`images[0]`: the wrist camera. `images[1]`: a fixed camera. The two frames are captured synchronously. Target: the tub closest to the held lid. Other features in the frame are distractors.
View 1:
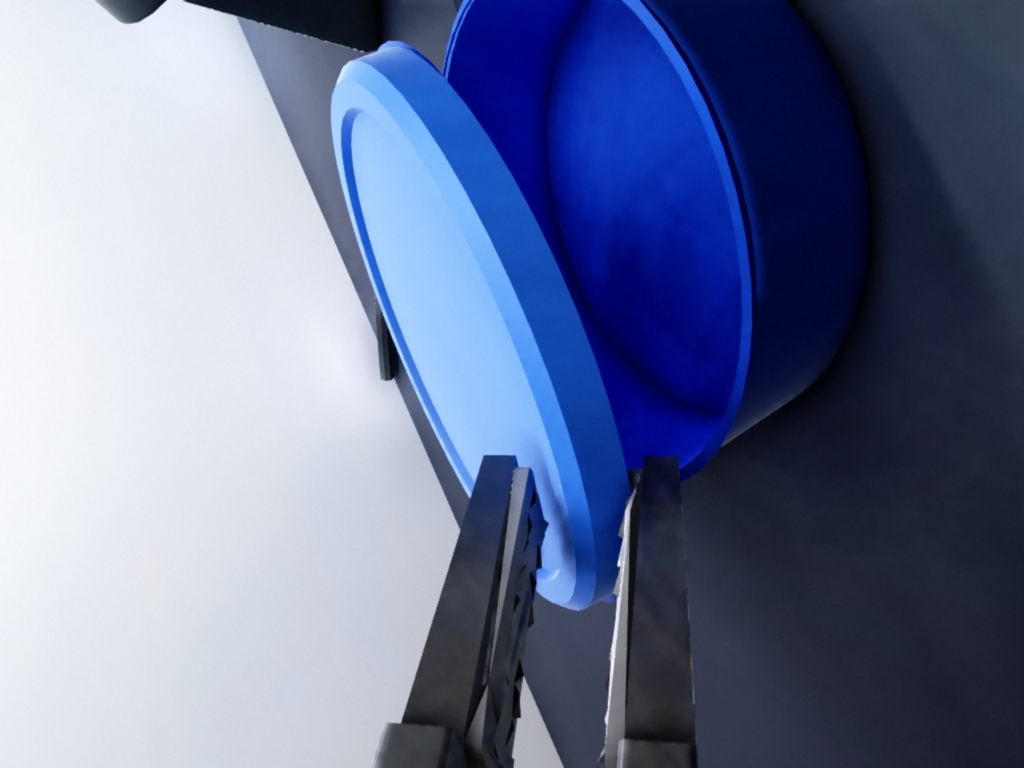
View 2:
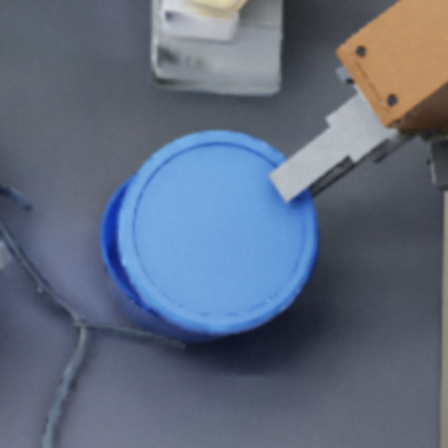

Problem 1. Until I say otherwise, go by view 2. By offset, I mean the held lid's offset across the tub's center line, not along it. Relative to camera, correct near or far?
Far
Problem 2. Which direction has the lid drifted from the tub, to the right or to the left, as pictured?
It has drifted to the right.
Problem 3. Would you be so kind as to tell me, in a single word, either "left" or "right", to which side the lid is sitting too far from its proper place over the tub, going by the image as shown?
right
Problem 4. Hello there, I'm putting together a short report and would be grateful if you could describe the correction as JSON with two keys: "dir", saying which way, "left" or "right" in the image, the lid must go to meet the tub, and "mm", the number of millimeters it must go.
{"dir": "left", "mm": 11}
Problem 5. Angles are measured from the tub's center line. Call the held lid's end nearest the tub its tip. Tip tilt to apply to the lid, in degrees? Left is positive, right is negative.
-2°
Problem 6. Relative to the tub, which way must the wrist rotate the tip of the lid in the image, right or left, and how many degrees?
Right, 2 degrees
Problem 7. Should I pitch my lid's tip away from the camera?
No.
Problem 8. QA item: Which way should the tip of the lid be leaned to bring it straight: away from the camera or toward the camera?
The tip should be leaned 11° toward the camera.
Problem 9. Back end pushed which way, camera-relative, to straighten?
Away from the camera.
